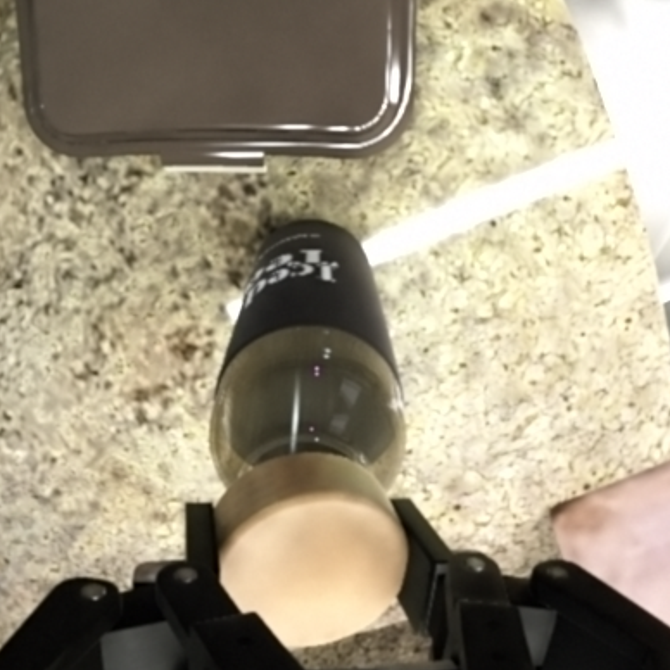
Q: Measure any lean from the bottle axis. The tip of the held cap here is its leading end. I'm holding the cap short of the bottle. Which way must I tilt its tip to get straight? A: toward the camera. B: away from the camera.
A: A

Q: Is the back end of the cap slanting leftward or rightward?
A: It slants rightward.

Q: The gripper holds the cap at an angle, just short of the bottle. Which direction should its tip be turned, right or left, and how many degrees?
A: Right, 11 degrees

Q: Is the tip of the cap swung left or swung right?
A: It's swung left.

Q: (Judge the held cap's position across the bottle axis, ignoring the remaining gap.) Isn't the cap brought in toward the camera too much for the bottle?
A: Yes
